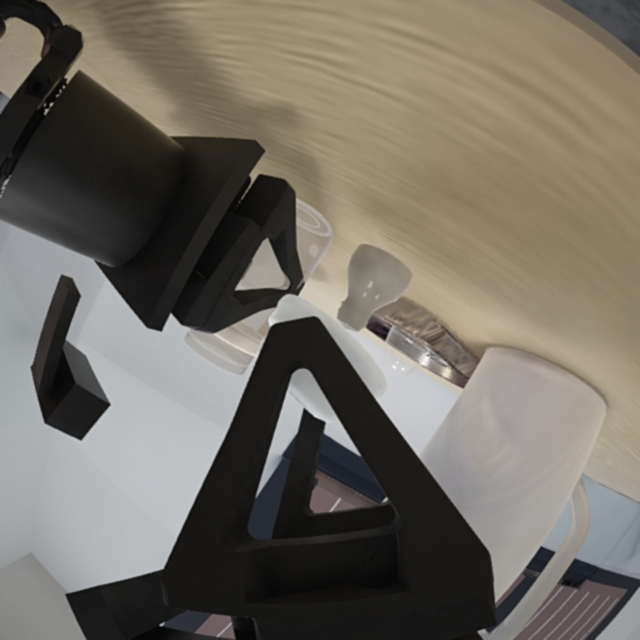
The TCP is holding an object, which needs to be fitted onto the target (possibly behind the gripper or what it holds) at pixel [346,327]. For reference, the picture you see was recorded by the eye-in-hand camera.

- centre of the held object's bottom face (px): (334, 345)
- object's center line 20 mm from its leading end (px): (296, 385)
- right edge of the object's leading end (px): (385, 392)
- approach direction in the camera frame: [0.53, -0.85, 0.05]
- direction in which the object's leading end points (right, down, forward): [0.68, -0.69, 0.26]
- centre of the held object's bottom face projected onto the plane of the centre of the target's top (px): (346, 326)
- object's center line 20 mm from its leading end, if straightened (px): (305, 391)
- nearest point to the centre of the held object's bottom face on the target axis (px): (334, 345)
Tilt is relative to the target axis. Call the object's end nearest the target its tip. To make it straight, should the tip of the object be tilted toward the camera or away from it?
The tip should be tilted 14° toward the camera.
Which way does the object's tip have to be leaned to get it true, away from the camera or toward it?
Toward
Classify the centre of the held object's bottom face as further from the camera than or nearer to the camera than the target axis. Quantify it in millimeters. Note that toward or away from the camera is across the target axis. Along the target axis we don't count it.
Can't tell exactly from this view: probably between 10 mm nearer and 13 mm further. I'd look again from closer, or from another side.
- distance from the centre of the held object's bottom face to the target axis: 2 mm
